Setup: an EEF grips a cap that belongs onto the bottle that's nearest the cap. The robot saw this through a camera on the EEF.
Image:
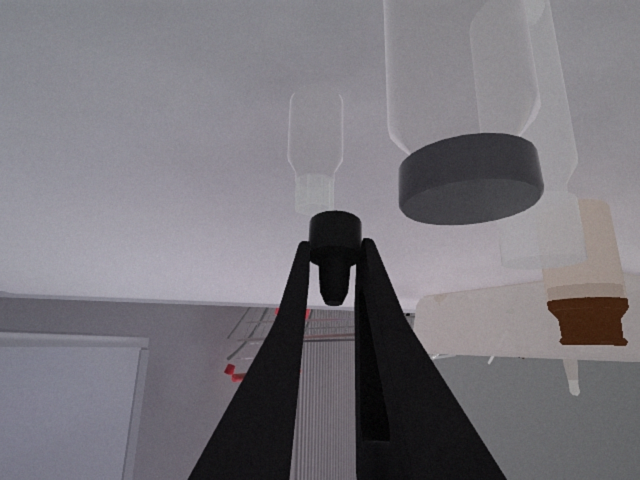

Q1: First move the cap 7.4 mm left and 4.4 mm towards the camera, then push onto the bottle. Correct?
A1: No. Swing the cap's rear end 12 deg away from the camera, pivoting on its leading end. Then make that move, and slide it straight on.
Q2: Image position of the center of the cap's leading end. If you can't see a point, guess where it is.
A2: x=335, y=223
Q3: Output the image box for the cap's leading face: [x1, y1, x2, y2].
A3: [309, 210, 361, 235]
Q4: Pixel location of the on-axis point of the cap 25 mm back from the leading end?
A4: x=334, y=291
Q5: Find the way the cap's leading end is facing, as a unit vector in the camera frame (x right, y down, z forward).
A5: [0.02, -0.89, 0.46]
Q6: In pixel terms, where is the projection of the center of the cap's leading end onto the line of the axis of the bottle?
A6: x=314, y=219
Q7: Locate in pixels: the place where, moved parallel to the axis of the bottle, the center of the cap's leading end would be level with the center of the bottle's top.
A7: x=335, y=214
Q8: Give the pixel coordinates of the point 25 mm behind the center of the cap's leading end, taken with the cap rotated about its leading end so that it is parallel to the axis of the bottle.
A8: x=334, y=294
